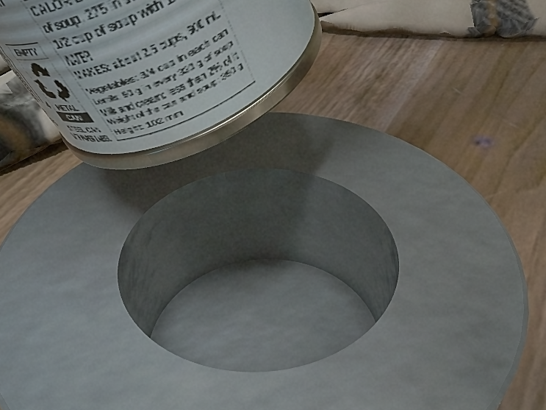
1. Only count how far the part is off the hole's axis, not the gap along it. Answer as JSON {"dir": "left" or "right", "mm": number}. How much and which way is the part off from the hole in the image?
{"dir": "left", "mm": 12.1}

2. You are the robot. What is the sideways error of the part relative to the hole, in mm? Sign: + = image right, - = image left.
-12.1 mm

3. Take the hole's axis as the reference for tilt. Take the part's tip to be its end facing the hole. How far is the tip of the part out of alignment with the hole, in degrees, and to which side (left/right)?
18.9 degrees, right

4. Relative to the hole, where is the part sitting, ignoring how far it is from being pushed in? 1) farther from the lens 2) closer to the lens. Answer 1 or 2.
1
